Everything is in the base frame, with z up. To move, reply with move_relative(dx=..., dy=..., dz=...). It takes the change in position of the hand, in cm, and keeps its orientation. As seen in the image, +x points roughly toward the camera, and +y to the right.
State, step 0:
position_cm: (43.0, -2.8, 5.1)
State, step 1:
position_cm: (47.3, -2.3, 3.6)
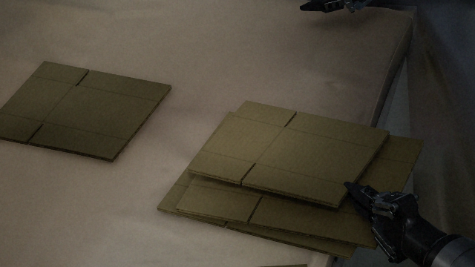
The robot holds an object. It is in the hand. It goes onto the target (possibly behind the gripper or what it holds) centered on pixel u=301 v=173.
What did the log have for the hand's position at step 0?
(43.0, -2.8, 5.1)
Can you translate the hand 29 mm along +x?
move_relative(dx=2.9, dy=0.0, dz=0.0)
